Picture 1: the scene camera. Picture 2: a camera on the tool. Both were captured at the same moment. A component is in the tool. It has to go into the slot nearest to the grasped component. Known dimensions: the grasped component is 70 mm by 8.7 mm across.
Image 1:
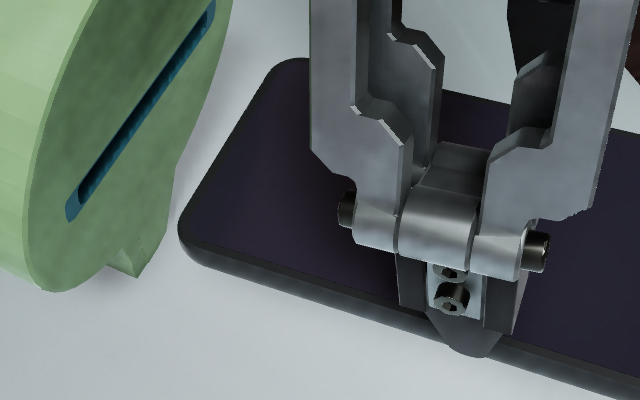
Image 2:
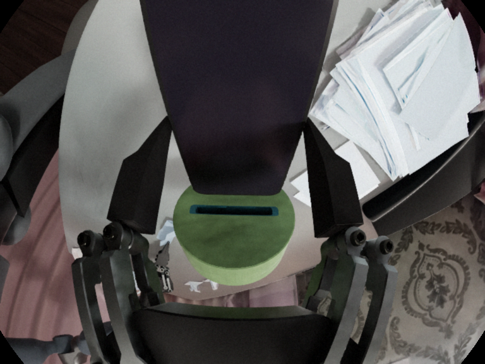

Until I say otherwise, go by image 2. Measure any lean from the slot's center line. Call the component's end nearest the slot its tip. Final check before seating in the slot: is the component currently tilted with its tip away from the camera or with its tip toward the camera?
It is tilted with its tip 14° away from the camera.

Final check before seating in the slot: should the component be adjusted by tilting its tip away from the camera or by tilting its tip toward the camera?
It should be adjusted by tilting its tip 14° toward the camera.

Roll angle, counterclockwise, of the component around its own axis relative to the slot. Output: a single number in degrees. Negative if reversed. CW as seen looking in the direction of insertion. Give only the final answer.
0

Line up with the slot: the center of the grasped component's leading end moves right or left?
left

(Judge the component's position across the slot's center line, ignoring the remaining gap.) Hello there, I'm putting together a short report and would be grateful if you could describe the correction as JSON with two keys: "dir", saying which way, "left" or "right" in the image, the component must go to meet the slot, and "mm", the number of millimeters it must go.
{"dir": "left", "mm": 2.9}

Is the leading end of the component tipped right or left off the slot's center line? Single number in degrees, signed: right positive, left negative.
0

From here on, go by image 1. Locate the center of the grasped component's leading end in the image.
(228, 145)

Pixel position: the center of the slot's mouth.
(148, 101)

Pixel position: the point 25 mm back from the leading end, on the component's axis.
(315, 169)

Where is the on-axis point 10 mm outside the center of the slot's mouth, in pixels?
(182, 115)

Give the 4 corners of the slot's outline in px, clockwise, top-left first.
(207, 7), (206, 30), (80, 208), (76, 188)

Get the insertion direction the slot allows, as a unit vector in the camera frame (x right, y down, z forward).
[-0.92, -0.40, 0.07]

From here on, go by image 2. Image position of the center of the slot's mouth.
(233, 210)

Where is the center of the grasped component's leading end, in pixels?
(237, 191)

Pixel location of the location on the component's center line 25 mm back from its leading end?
(237, 174)

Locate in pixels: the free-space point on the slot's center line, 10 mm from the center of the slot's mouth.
(233, 203)

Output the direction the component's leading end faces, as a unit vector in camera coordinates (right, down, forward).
[-0.02, 0.53, 0.85]

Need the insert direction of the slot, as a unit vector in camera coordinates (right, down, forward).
[-0.02, 0.72, 0.69]

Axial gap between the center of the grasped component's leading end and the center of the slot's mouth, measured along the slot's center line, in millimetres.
25.2 mm

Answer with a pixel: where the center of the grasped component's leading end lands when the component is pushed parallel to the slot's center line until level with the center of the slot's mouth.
(237, 210)

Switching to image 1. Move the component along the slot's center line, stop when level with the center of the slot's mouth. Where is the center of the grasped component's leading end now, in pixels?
(143, 108)
